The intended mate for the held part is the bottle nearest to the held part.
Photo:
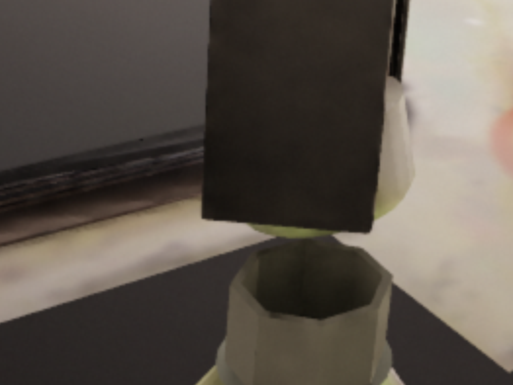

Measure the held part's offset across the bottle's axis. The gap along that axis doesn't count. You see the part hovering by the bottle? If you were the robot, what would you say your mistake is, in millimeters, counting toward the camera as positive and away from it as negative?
-14.4 mm

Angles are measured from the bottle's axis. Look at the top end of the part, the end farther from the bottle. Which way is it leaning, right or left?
Left

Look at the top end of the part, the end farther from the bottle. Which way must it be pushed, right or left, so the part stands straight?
Right

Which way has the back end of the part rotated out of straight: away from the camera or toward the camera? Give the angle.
Away from the camera, 2.1°

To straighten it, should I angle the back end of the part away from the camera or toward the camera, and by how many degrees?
Toward the camera, 2.1 degrees
